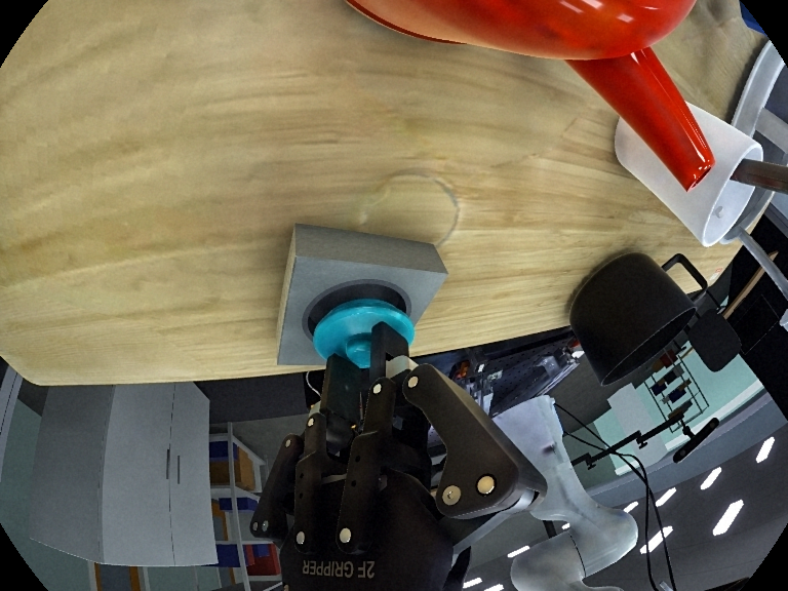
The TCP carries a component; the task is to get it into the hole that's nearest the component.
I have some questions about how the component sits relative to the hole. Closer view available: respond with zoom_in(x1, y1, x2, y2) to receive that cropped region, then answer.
zoom_in(300, 230, 470, 400)
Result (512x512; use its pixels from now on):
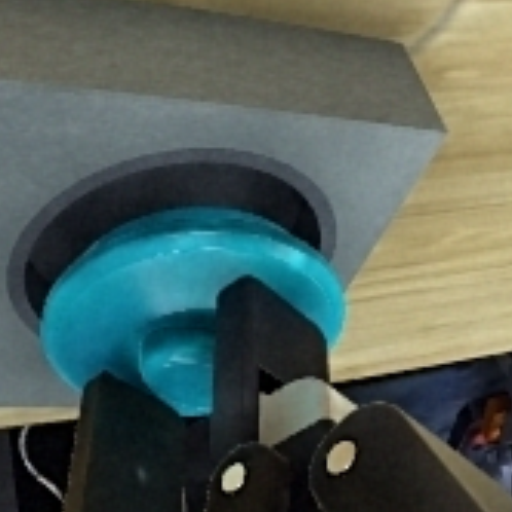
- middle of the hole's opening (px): [174, 270]
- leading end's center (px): [189, 292]
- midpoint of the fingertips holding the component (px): [201, 355]
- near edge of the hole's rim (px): [151, 167]
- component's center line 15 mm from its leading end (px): [197, 356]
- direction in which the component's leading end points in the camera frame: [-0.16, -0.71, 0.69]
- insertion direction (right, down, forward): [-0.24, -0.73, 0.64]
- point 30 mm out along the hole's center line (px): [205, 406]
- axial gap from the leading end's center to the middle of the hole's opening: 3 mm
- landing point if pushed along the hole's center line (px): [186, 278]
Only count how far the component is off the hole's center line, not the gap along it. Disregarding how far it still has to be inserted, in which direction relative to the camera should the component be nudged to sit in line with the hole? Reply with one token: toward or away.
toward
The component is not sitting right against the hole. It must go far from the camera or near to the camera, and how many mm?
Near to the camera, by 3 mm.
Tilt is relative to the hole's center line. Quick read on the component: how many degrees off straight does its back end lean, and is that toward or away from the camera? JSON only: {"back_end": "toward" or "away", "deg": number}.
{"back_end": "toward", "deg": 3}
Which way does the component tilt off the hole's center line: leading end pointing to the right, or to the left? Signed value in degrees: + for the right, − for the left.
5
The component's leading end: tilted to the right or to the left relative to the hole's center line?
right
